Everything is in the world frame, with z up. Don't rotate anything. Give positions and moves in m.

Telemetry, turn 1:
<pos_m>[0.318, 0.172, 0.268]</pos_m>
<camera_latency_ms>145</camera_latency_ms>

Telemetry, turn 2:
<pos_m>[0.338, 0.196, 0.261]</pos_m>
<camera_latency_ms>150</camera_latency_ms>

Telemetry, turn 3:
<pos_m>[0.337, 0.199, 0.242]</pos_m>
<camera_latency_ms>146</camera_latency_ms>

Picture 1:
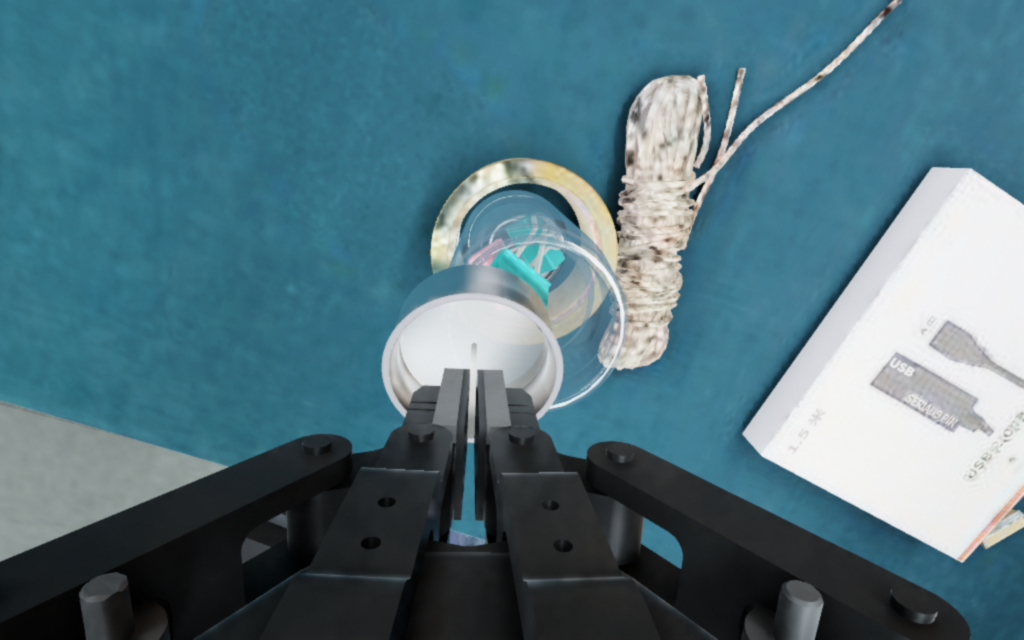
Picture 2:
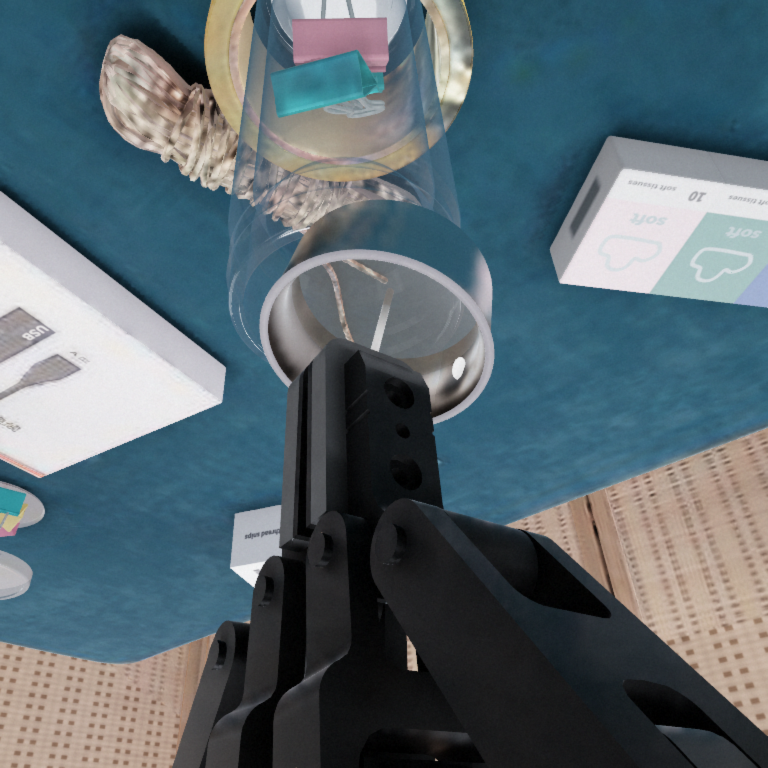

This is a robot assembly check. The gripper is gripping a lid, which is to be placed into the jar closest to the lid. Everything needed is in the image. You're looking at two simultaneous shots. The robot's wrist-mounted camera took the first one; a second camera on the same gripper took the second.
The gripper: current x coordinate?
0.337
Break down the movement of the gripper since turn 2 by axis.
[-0.001, 0.003, -0.019]
